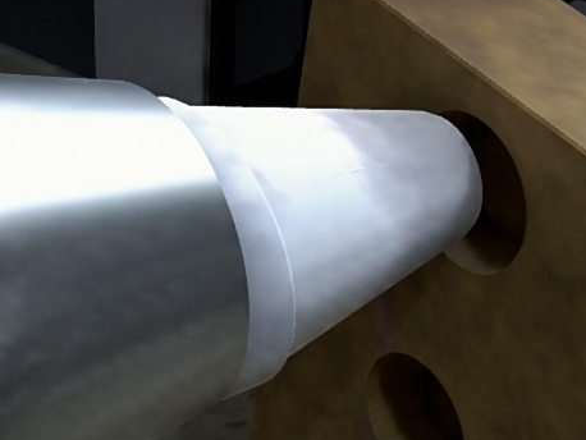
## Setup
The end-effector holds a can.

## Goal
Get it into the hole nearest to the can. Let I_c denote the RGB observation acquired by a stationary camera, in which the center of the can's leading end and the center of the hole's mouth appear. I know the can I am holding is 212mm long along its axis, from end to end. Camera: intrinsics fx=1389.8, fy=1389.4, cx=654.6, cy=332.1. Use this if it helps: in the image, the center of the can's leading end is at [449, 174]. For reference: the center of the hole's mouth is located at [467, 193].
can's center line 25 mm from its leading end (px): [296, 214]
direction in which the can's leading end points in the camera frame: [0.66, -0.28, 0.70]
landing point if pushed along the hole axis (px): [461, 171]
